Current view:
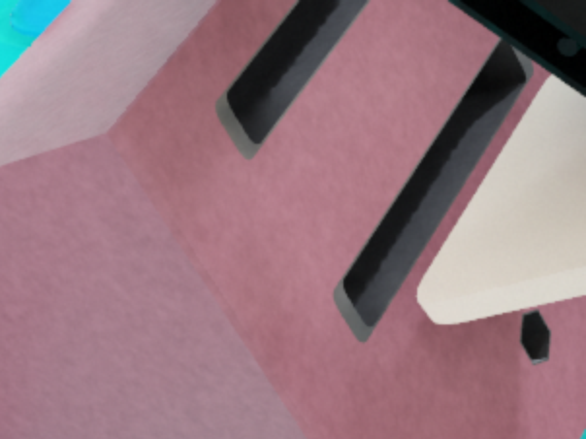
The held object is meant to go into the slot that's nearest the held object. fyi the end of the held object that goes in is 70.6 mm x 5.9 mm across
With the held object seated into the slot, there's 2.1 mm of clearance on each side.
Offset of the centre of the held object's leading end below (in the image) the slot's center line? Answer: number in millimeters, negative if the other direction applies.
+4.8

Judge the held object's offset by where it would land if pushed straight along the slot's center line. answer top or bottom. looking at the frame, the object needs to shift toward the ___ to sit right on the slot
top

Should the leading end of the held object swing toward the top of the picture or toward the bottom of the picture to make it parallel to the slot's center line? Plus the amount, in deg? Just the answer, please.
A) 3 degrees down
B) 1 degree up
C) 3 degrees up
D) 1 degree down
C

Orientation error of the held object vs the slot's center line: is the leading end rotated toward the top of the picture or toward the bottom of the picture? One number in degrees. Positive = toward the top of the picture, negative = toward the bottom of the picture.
-3

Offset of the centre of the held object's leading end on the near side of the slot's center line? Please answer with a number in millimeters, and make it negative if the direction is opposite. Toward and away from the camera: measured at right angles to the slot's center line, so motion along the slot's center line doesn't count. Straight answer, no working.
-0.4

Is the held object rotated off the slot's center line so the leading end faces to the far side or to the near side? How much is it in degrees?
far side, 3 degrees

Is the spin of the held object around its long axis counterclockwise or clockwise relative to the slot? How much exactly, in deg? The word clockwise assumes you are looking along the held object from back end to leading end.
counterclockwise, 1 degree

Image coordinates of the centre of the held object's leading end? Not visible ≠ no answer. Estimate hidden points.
(490, 190)

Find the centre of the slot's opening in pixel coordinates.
(441, 173)

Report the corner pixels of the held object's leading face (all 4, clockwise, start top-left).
(547, 70), (563, 96), (425, 324), (406, 297)

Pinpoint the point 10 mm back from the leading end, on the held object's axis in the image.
(538, 176)

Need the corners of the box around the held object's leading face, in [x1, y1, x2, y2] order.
[406, 70, 563, 324]

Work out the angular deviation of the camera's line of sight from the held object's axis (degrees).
55 degrees

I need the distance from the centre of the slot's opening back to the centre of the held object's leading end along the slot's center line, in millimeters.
8.5 mm

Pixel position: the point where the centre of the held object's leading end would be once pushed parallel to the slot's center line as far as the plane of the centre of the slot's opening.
(448, 200)
